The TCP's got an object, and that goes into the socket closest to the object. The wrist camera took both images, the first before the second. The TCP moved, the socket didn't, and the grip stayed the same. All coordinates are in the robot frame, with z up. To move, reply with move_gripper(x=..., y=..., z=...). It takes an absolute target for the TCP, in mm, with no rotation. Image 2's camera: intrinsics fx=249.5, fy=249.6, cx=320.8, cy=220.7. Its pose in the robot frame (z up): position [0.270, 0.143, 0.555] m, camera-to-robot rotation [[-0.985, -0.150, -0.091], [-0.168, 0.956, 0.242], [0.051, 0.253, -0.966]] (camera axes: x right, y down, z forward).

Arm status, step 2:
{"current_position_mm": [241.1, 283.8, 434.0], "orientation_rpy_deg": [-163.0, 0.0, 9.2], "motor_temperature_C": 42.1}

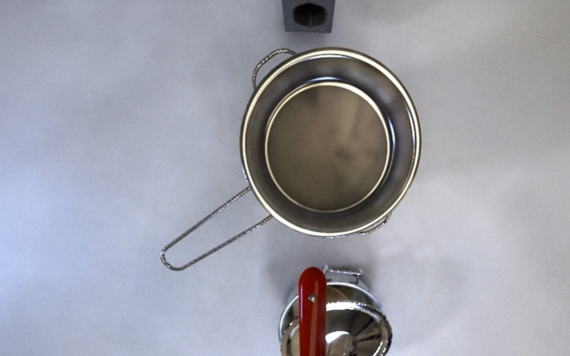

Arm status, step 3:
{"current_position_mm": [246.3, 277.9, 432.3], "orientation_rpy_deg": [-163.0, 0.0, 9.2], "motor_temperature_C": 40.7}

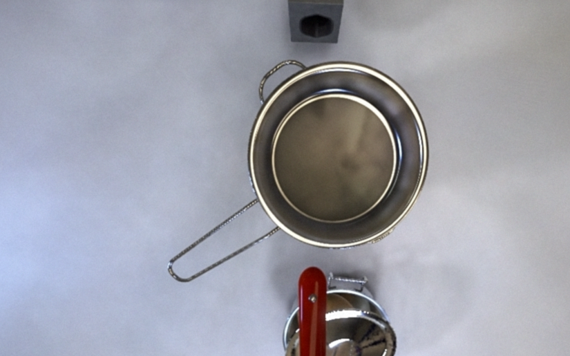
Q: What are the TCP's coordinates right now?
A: [246.3, 277.9, 432.3]
